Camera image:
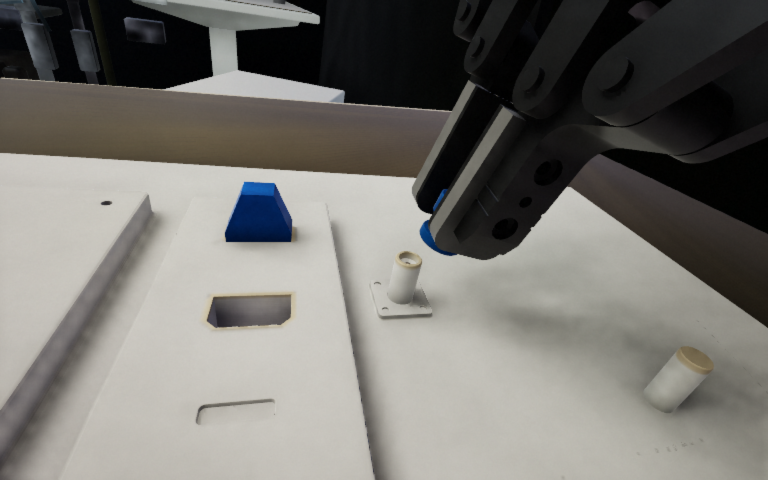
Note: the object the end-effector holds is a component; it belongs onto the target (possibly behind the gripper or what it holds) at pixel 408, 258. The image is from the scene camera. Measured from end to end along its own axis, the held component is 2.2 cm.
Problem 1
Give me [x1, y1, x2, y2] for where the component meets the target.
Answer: [370, 200, 490, 320]
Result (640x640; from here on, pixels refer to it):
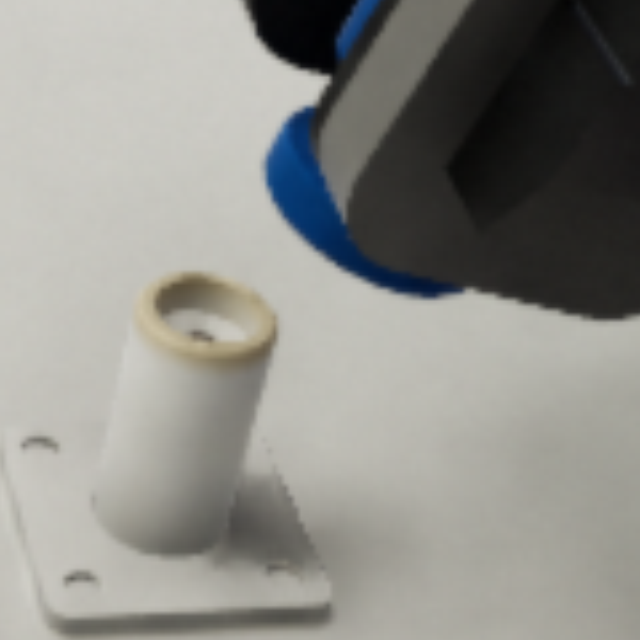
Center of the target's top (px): (207, 309)
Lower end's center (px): (366, 223)
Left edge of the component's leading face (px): (256, 168)
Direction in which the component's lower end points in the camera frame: [-0.39, 0.77, 0.51]
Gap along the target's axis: 4.4 mm
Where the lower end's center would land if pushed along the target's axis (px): (349, 286)

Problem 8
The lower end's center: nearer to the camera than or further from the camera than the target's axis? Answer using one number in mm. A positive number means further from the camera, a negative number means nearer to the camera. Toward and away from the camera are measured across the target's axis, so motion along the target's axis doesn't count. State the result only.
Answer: 6.0

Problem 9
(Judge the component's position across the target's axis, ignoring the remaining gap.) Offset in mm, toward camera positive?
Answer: -6.0 mm

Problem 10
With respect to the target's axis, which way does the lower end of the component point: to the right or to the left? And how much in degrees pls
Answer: Left, 14°

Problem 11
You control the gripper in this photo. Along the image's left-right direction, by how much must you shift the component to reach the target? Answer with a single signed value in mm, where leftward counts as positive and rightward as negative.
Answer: +7.5 mm

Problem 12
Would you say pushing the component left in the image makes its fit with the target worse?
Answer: No
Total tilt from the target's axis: 15°
